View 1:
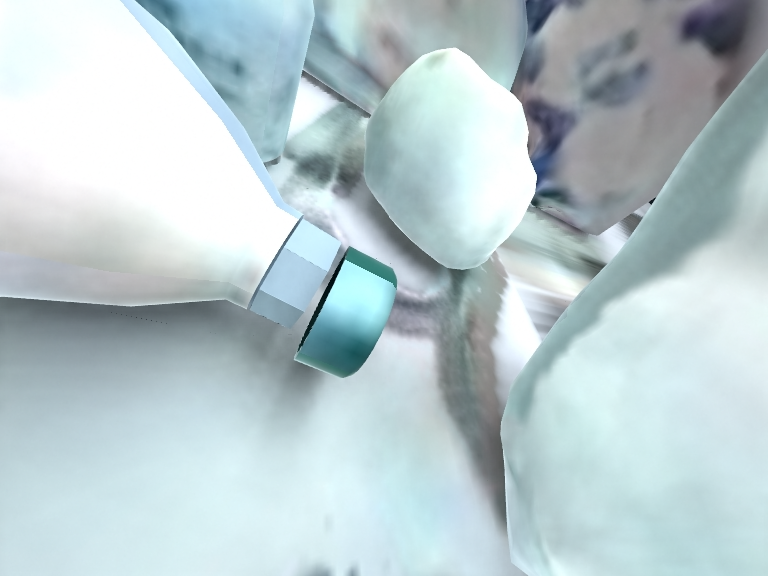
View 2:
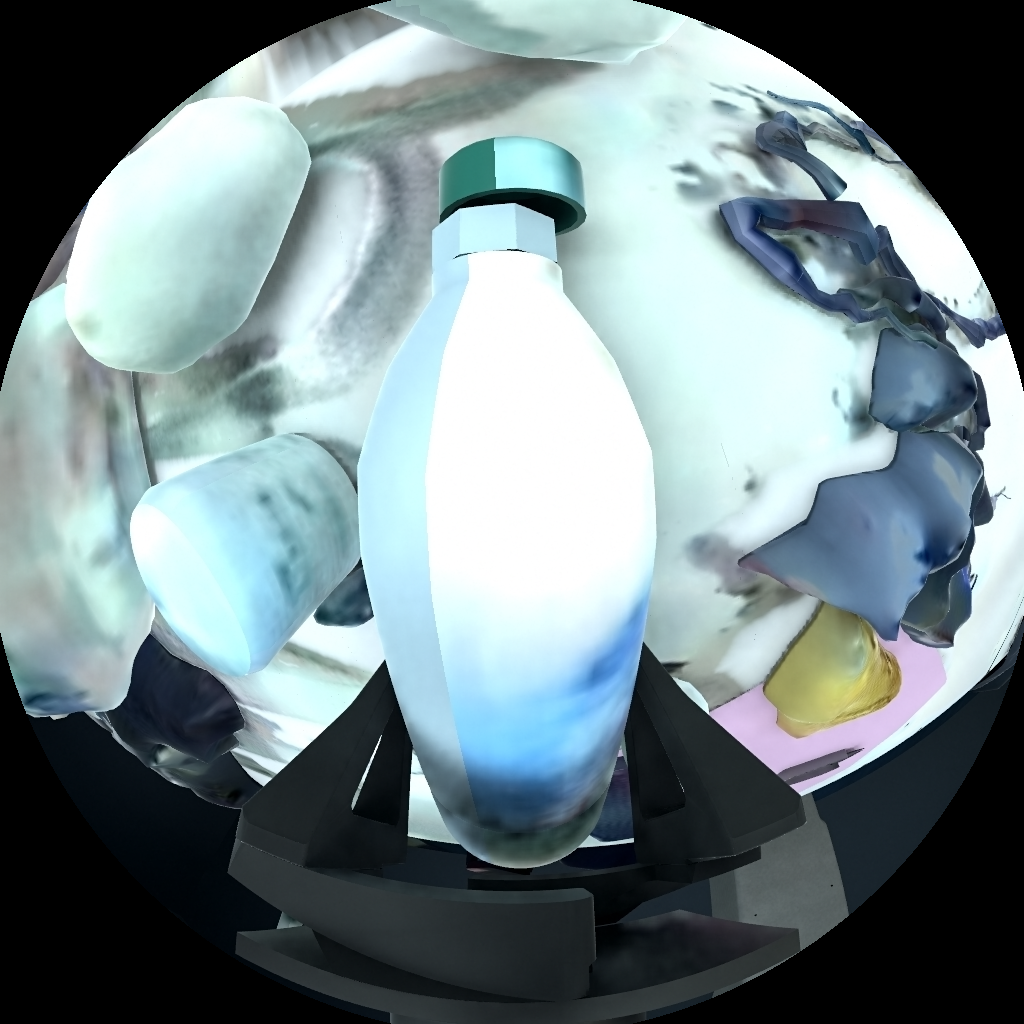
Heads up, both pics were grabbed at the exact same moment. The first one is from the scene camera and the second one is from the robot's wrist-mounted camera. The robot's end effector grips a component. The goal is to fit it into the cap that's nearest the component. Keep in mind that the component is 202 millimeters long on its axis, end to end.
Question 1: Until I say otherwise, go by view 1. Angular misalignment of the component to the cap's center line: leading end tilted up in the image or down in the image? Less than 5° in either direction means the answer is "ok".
ok

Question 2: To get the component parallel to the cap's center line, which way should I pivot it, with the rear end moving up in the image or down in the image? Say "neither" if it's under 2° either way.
Down

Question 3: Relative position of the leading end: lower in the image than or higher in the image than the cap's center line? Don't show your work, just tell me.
Higher

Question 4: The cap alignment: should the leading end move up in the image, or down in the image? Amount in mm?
Down, 4 mm

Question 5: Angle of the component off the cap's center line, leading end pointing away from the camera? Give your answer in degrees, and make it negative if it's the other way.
6

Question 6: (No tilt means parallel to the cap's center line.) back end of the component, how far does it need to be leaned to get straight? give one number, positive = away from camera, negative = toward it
+6°

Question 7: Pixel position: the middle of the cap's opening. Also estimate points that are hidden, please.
(322, 300)

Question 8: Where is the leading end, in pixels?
(315, 282)

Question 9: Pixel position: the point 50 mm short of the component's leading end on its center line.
(118, 175)

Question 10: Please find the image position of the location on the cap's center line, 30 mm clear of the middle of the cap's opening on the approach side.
(212, 250)

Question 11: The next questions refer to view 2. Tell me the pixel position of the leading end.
(495, 232)

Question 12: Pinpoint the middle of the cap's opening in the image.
(513, 219)

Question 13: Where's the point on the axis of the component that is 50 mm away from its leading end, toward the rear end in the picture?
(503, 439)

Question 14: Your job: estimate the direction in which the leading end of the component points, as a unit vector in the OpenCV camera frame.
[-0.04, -0.96, -0.28]

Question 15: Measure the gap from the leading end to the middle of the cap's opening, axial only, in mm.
4 mm

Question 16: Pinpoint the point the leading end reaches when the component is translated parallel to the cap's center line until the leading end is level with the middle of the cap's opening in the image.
(494, 219)

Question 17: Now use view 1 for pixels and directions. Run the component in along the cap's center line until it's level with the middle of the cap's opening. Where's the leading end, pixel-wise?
(327, 288)
